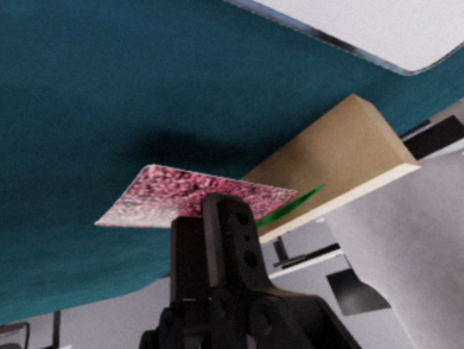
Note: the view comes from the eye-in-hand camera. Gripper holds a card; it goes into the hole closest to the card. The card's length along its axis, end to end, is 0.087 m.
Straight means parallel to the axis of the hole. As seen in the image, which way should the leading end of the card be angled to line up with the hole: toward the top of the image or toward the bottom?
top
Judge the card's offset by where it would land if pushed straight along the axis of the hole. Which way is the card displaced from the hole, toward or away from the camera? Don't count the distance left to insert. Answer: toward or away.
away
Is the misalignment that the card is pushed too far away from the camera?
Yes
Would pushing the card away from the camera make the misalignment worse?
Yes
